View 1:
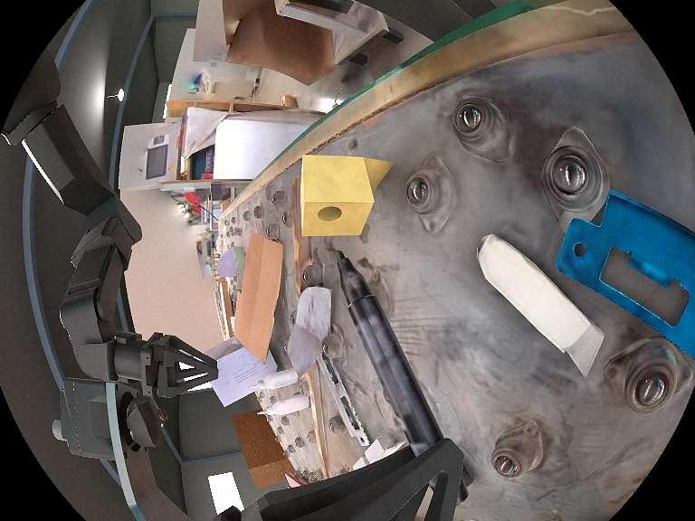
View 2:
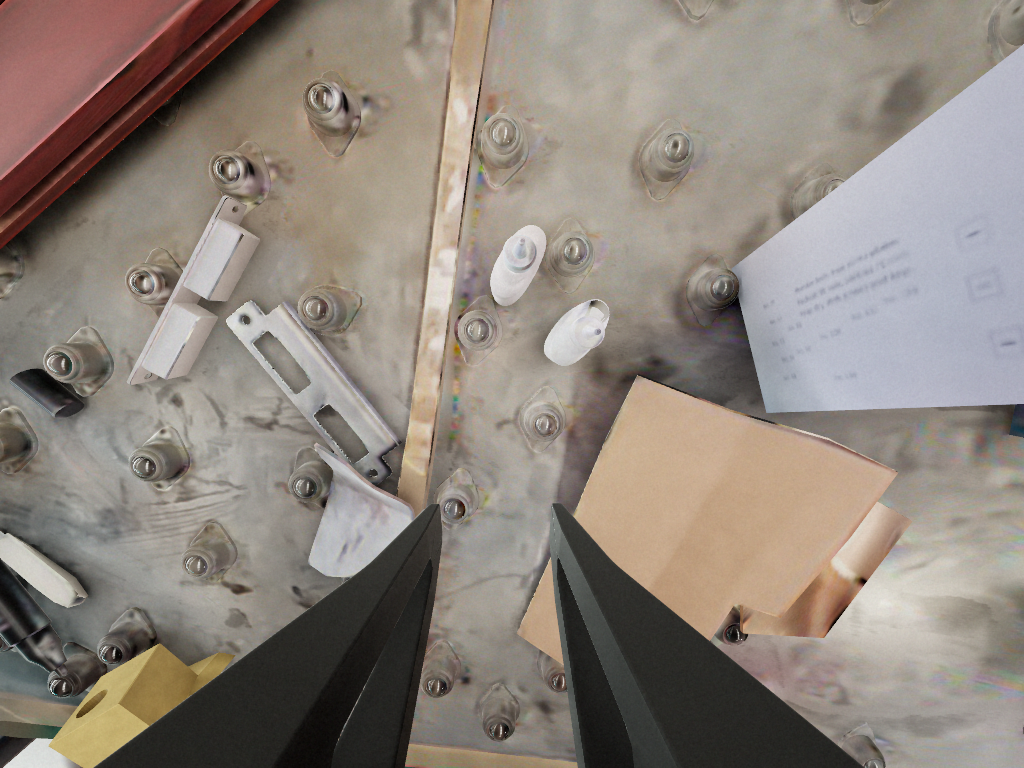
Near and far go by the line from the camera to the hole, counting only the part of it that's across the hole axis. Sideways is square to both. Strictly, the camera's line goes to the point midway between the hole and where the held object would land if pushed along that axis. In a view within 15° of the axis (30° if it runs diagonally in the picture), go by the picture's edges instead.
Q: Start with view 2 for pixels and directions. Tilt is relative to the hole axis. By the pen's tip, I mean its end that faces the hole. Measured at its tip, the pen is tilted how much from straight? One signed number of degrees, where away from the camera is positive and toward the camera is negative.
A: -13°

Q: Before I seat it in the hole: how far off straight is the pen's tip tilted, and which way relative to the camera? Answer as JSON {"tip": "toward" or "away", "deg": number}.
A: {"tip": "toward", "deg": 13}

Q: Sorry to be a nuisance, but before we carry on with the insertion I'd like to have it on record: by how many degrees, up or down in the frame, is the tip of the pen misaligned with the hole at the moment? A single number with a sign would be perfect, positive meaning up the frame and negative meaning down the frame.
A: -9°

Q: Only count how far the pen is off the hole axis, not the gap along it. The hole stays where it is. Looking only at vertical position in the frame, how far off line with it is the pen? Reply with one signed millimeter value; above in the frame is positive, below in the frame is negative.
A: +2.3 mm
